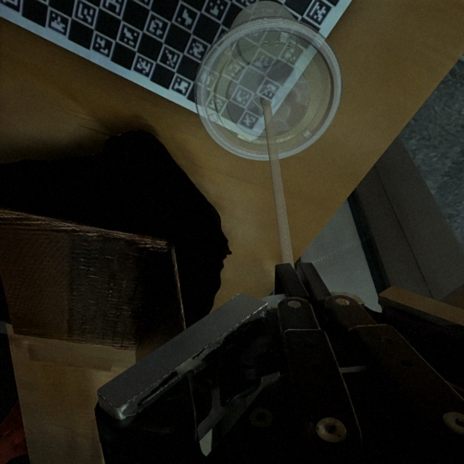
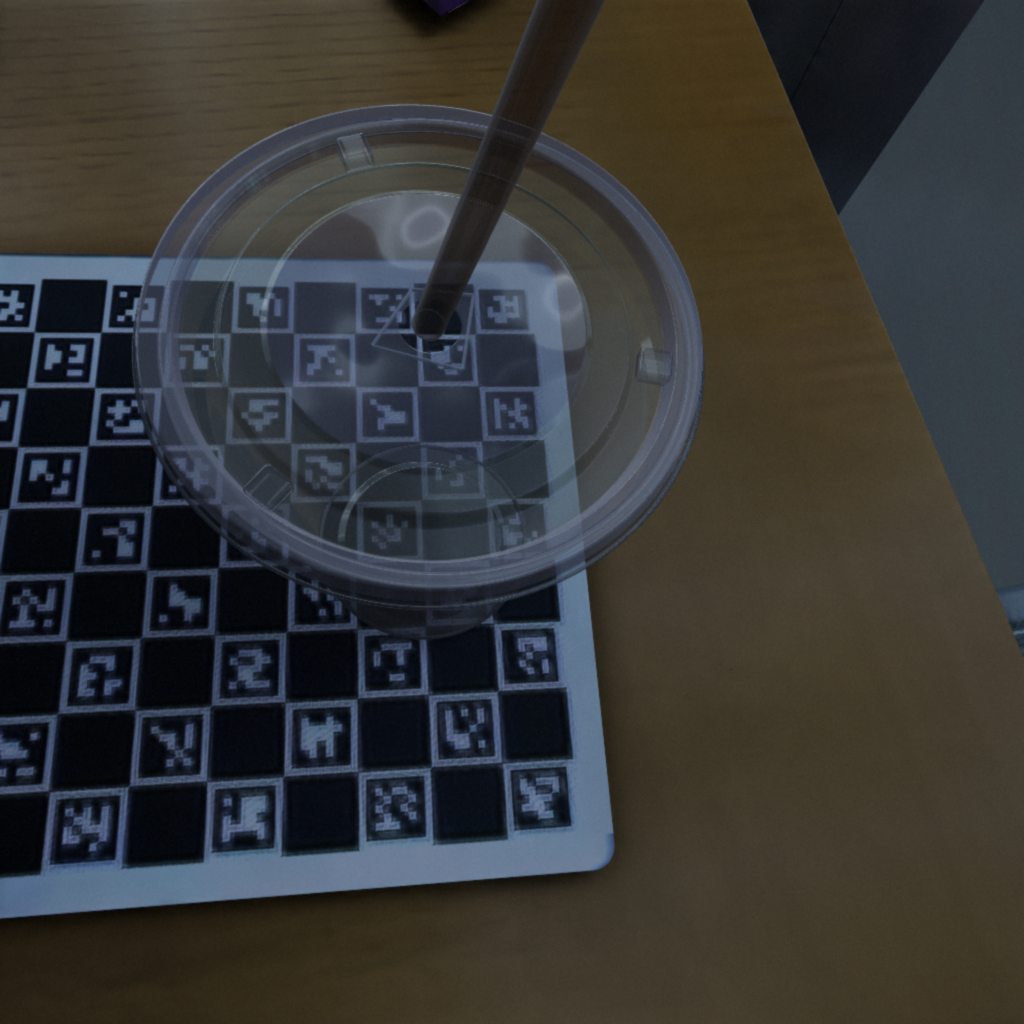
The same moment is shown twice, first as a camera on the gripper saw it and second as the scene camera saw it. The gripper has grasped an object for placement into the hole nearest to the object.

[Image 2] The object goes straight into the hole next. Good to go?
No. Tilt the object's back end 9° to the left and 9° away from the viewer, pivoting on its leading end. Then guide it straight in.
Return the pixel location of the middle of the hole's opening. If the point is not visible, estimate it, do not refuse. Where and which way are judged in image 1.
[266, 102]
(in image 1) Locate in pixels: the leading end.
[266, 102]
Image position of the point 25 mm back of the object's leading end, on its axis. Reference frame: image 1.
[269, 128]
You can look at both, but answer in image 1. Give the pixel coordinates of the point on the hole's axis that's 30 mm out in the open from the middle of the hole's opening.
[268, 124]
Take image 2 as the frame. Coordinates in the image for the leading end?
[428, 325]
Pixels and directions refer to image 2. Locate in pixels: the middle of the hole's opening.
[428, 330]
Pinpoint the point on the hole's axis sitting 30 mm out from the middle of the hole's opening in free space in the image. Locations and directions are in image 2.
[435, 212]
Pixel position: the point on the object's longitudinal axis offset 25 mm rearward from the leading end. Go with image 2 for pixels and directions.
[459, 254]
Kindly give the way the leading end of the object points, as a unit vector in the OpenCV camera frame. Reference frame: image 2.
[-0.27, 0.21, 0.94]
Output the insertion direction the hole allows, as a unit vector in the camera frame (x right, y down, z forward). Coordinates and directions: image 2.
[-0.12, 0.37, 0.92]
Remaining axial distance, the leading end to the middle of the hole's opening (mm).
1 mm
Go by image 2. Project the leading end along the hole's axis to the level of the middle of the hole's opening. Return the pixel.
[428, 329]
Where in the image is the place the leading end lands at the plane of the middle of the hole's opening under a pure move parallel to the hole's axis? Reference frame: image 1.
[266, 101]
